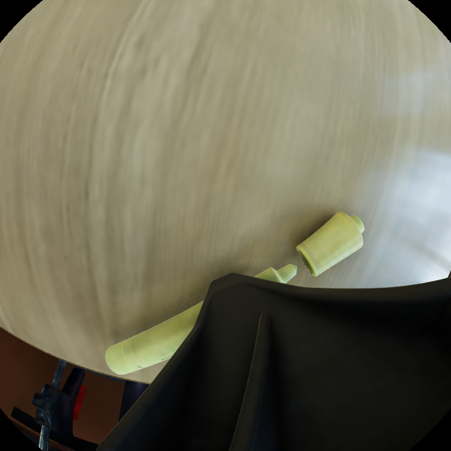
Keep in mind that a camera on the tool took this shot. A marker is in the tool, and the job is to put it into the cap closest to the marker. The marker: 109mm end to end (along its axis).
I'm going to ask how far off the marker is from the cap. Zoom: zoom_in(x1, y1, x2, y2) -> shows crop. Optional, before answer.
zoom_in(240, 210, 340, 310)
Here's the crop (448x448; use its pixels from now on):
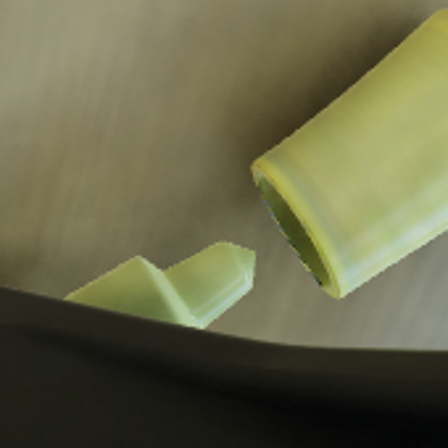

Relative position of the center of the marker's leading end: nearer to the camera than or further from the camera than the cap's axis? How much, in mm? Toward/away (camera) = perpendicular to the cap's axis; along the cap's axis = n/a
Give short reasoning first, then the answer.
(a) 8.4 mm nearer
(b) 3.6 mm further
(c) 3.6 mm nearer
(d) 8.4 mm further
Leading end at (254, 251), cap at (294, 231)
Gap along the axis ≈ 4.5 mm
Pushed straight in, it lands at (296, 223)
Its miss has a component of 5.5 px nearer to the camera
Scale that way ≈ 1.54 px/mm
Offset = 5.5 / 1.54 = 3.6 mm
Final answer: c

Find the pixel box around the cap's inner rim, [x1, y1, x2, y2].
[258, 175, 331, 287]

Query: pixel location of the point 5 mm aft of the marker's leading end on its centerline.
(209, 282)

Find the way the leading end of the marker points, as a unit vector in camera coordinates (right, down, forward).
[0.83, -0.56, -0.08]

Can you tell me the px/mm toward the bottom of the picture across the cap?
10.4

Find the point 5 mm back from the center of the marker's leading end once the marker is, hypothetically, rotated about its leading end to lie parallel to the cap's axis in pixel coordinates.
(208, 281)

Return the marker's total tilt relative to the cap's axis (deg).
2
